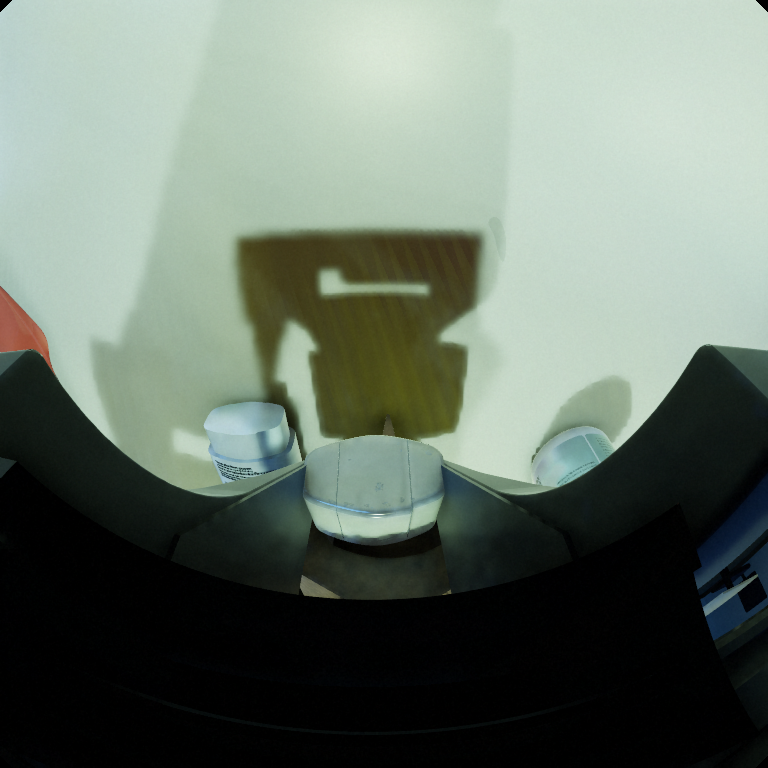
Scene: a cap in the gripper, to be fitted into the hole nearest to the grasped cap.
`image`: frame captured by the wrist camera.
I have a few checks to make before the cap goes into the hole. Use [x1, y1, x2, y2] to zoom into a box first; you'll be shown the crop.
[210, 390, 470, 650]
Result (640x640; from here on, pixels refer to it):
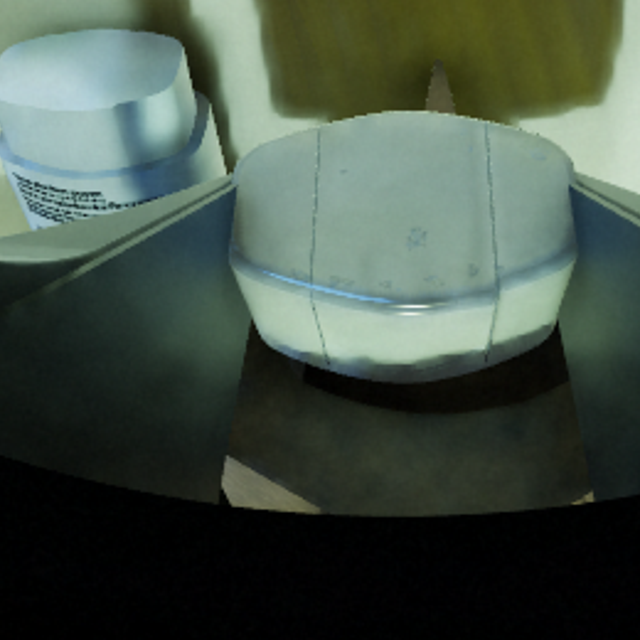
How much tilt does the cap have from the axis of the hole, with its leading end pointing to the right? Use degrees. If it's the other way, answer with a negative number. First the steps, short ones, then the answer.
Leading end at (405, 288)
20 mm back along its center line: (402, 226)
If it were straight, that would be at (400, 198)
The difference has a component of 2.0 px to the right
At about 7.52 px/mm, that's 2.0 / 7.52 = 0.3 mm
Its tail end leans asin(0.3 / 20) = 1° that way, so its leading end points to the left
Answer: -1
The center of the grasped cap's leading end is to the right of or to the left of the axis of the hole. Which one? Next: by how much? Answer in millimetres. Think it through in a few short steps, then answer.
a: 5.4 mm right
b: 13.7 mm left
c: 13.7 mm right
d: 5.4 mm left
Leading end at (405, 288), hole at (443, 324)
Gap along the axis ≈ 5.0 mm
Pushed straight in, it lands at (407, 307)
Its miss has a component of 35.3 px to the left
Scale that way ≈ 6.56 px/mm
Offset = 35.3 / 6.56 = 5.4 mm
Answer: d
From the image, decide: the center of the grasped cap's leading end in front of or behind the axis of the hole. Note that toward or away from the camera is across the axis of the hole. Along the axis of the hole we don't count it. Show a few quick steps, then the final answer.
Leading end at (405, 288), hole at (443, 324)
Gap along the axis ≈ 5.0 mm
Pushed straight in, it lands at (407, 307)
Its miss has a component of 19.0 px away from the viewer
Scale that way ≈ 5.23 px/mm
Offset = 19.0 / 5.23 = 3.6 mm
Answer: behind
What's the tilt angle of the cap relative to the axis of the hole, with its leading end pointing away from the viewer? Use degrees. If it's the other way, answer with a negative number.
13
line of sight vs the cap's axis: 24°
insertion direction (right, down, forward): [0.02, 0.83, 0.55]
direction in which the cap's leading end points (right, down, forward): [0.00, 0.69, 0.73]
